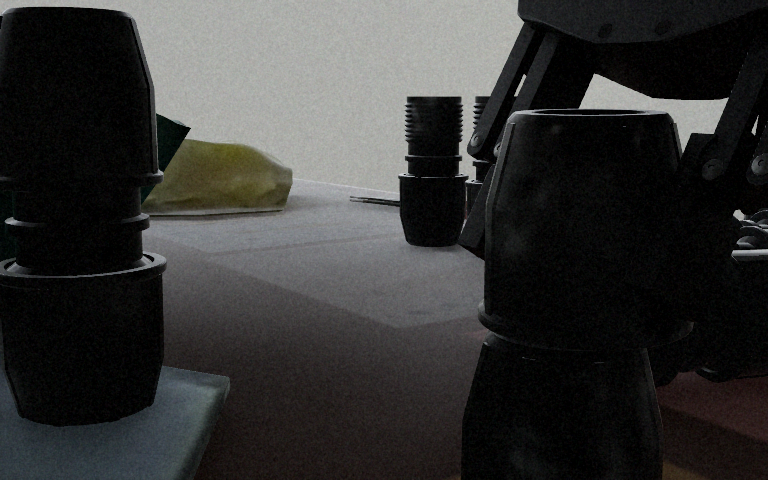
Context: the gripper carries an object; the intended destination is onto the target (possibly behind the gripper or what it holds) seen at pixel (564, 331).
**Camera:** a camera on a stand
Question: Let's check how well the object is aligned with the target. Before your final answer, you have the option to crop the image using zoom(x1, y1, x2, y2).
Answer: zoom(410, 60, 750, 400)
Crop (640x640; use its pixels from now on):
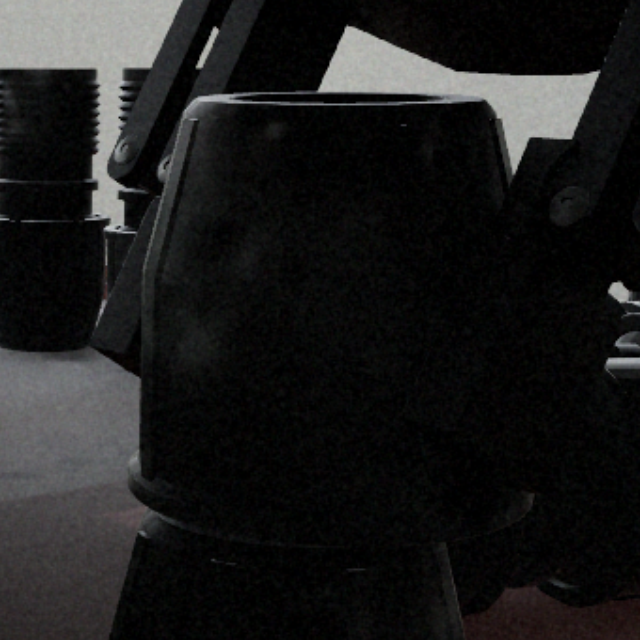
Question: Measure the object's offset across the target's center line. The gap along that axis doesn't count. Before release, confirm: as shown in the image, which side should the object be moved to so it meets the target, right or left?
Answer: Left
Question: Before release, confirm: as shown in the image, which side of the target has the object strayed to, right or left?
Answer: Right
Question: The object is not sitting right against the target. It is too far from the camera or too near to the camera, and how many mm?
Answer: Too far from the camera, by 4.1 mm.
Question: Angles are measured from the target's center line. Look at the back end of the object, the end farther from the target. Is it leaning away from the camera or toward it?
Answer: Toward it
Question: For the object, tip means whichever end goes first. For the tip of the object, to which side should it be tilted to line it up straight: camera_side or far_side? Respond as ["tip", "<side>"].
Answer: ["tip", "camera_side"]
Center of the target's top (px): (290, 511)
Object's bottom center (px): (325, 489)
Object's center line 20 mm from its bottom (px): (330, 322)
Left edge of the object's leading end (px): (127, 480)
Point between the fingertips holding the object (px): (307, 385)
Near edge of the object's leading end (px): (325, 547)
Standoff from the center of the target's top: 1.9 mm
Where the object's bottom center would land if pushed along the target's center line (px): (324, 504)
